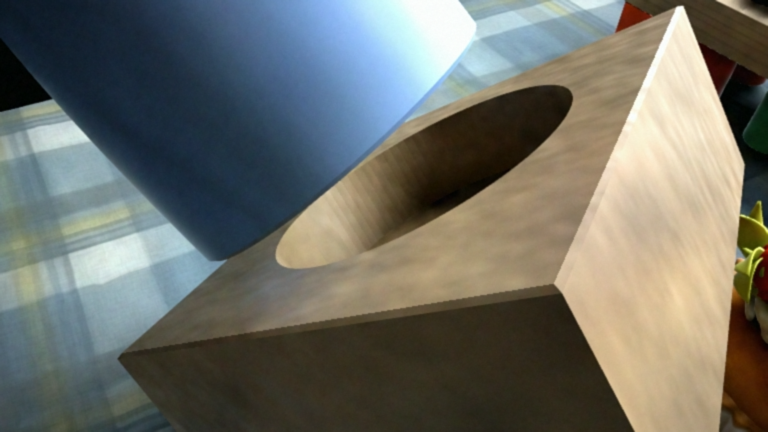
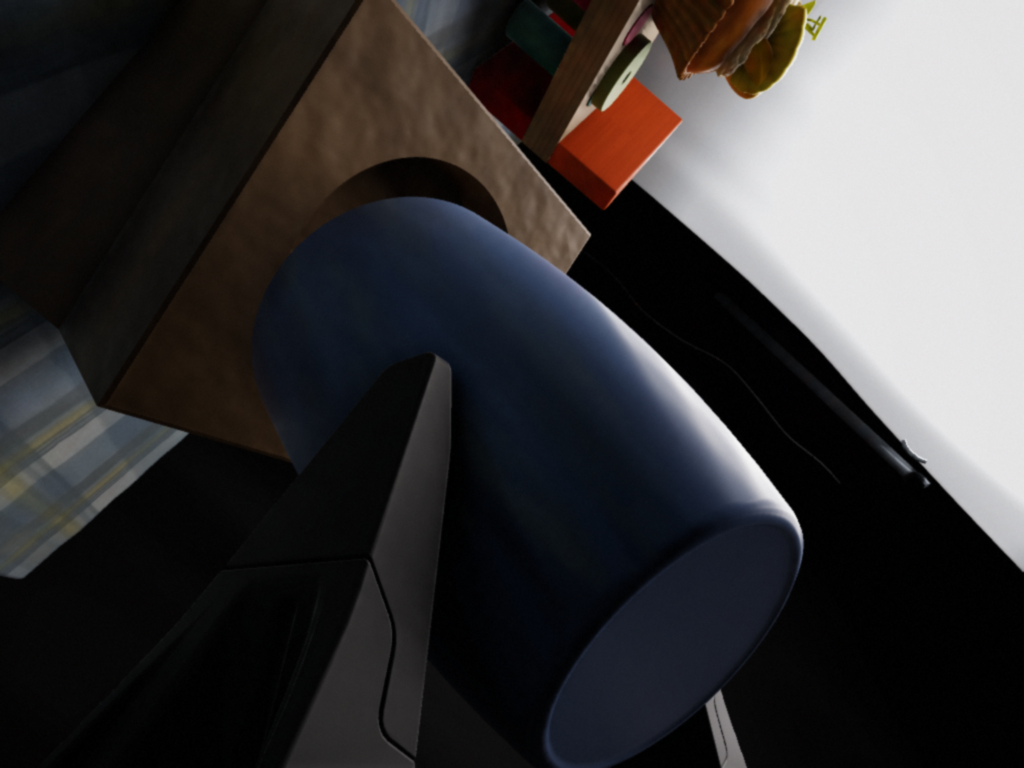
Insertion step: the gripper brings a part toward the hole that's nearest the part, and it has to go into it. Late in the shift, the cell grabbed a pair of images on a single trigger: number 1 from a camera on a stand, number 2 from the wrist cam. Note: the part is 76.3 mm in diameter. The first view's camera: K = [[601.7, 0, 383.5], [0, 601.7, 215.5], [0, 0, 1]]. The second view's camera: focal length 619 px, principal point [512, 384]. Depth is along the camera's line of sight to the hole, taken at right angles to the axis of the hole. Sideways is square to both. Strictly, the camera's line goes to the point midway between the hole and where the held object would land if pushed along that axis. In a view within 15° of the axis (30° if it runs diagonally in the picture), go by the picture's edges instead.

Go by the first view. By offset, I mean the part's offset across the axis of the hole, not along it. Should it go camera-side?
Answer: No.
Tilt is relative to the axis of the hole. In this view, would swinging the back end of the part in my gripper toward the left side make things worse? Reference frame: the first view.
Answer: Yes
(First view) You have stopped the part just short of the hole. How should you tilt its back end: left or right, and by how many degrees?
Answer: Right, 10°
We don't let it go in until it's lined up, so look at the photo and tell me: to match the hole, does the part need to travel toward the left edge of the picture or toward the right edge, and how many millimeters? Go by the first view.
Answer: Toward the right edge, 11.8 mm
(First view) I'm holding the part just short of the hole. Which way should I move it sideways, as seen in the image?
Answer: Right.
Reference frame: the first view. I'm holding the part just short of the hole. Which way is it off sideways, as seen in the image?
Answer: Left.
